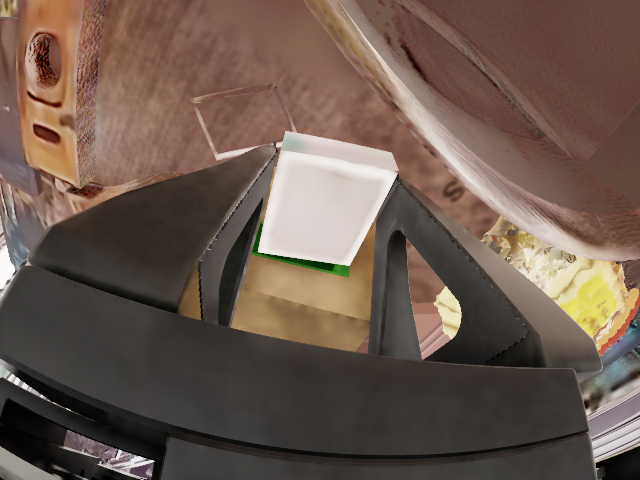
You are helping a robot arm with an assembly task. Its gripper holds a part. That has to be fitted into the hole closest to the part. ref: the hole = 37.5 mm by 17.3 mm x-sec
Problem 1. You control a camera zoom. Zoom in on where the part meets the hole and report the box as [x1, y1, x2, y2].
[210, 100, 430, 320]
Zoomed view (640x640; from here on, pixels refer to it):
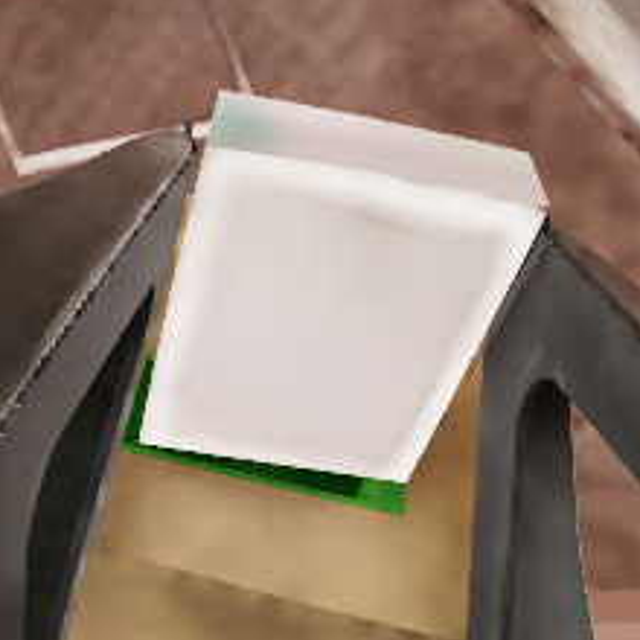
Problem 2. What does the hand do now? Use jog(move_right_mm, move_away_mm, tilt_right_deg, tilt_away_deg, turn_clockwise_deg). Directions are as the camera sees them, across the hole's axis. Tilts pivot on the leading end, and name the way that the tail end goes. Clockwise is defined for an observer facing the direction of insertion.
jog(-3.3, 0.1, 0, 3, 6)
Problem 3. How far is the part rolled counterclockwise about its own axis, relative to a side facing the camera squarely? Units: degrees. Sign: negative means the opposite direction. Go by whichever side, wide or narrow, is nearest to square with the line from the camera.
12
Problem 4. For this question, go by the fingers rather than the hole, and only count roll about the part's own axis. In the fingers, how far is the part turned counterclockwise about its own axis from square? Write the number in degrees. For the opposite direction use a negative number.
1
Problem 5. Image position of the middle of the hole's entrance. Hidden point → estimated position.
(249, 432)
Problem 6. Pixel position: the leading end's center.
(276, 429)
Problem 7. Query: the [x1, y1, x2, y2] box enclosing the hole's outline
[99, 357, 387, 499]
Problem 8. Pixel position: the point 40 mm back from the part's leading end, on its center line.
(370, 172)
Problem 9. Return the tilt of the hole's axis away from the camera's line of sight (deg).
48°
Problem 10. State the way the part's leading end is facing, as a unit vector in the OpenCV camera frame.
[-0.27, 0.68, 0.68]
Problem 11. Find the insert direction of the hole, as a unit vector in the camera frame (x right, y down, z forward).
[-0.28, 0.72, 0.64]
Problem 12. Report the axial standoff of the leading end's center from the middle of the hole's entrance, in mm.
2.0 mm
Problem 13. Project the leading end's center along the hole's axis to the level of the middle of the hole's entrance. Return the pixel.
(273, 440)
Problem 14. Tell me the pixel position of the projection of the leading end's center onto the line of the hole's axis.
(253, 421)
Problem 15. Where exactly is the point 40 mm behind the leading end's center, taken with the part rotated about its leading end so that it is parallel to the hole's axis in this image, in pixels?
(372, 164)
